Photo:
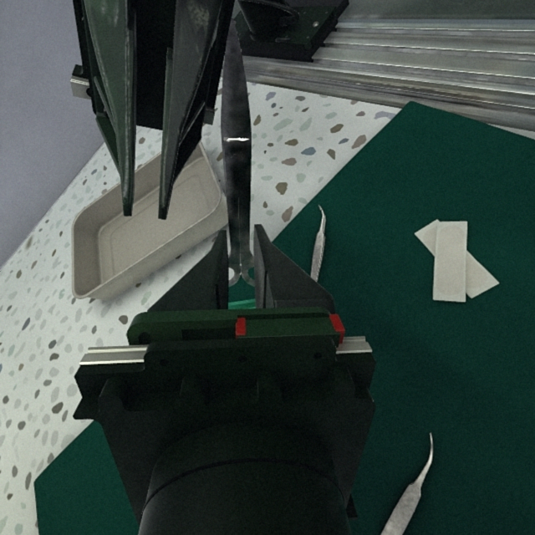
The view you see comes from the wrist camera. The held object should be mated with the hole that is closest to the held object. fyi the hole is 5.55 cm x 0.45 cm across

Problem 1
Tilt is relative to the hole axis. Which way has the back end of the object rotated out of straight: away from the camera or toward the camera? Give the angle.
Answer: Toward the camera, 6°
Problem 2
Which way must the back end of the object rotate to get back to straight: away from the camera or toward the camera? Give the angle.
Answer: Away from the camera, 6°
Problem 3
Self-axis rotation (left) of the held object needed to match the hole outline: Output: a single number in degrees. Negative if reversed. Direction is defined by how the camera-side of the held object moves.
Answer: -8
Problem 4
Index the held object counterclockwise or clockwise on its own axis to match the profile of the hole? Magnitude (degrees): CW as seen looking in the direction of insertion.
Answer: Counterclockwise, 8°
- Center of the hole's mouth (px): (242,306)
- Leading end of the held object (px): (241,286)
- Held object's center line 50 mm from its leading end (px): (239,230)
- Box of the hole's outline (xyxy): [202, 298, 281, 314]
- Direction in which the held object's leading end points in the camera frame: [-0.04, 0.66, 0.75]
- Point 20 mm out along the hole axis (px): (241,286)
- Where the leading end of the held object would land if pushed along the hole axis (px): (242,306)
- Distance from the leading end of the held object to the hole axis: 0.6 mm
